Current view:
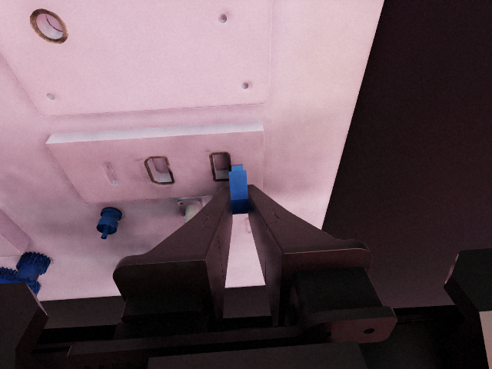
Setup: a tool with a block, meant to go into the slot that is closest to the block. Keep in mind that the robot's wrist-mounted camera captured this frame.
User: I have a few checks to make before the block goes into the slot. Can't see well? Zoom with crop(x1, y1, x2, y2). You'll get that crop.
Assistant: crop(180, 120, 300, 240)
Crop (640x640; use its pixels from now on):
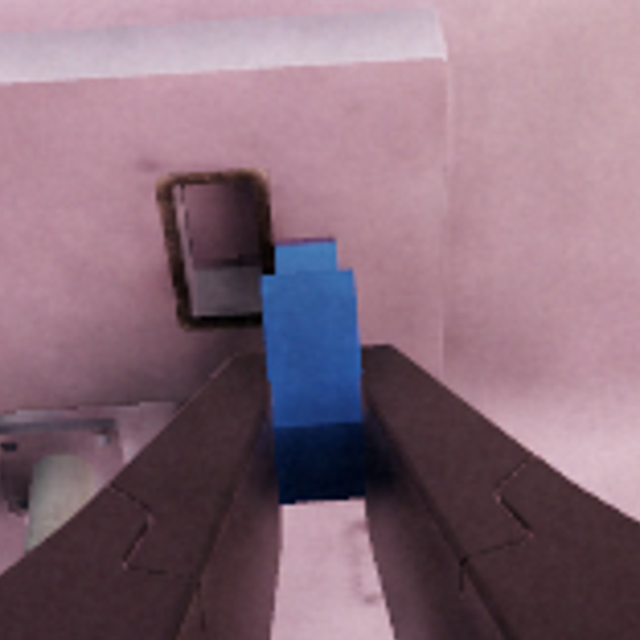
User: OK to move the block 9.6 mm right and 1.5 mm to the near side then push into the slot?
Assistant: Not yet. That move goes the wrong way. Tilt the block's rear end 11 deg to the far side, pivoting on its leading end. Move the block 9.6 mm left and 1.5 mm to the near side. Then push it straight in.
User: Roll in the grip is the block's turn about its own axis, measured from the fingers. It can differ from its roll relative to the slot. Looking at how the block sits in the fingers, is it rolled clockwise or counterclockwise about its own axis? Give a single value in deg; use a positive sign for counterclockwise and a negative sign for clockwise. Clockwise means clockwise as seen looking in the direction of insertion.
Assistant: 1
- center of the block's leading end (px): [310, 309]
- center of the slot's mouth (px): [221, 254]
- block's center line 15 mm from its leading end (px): [316, 392]
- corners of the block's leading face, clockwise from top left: [274, 240], [335, 236], [343, 374], [286, 378]
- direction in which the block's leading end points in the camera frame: [-0.06, -0.58, 0.81]
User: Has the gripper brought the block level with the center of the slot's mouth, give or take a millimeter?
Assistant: no
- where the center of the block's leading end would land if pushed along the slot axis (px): [307, 261]
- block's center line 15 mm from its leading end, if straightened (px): [316, 412]
